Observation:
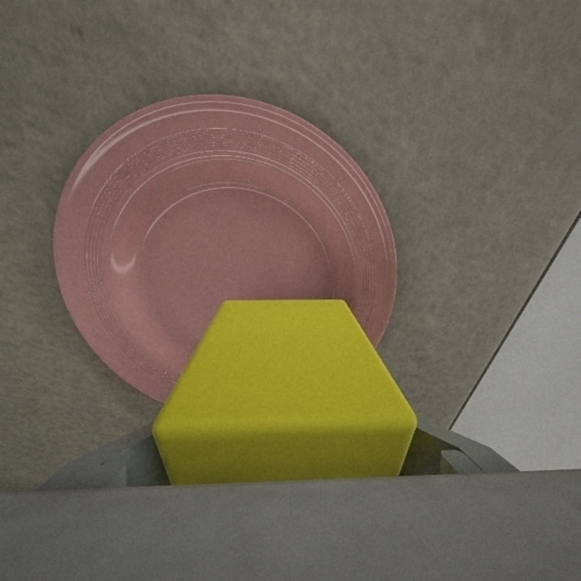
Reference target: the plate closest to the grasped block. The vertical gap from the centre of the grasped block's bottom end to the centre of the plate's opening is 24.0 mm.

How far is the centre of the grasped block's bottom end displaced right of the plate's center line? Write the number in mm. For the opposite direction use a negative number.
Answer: +34.9

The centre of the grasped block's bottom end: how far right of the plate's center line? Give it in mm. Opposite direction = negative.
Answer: +34.9

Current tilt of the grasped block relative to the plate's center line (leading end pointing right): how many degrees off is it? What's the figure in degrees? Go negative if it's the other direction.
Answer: -1

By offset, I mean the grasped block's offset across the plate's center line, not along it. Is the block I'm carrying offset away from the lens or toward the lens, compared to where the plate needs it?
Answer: It's offset away from the lens.

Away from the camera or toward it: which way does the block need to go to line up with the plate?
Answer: toward

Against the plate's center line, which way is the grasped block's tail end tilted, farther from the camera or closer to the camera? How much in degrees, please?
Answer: 3° farther

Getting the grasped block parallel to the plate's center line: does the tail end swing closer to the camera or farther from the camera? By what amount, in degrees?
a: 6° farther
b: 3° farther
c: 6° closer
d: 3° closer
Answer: d

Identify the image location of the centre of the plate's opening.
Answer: [232, 299]

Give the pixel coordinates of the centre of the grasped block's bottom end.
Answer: [284, 349]

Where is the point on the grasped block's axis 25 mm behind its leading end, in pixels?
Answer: [285, 386]

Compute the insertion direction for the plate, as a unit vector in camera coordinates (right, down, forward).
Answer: [-0.03, -0.34, 0.94]

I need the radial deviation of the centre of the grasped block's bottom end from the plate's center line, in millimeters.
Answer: 36.4
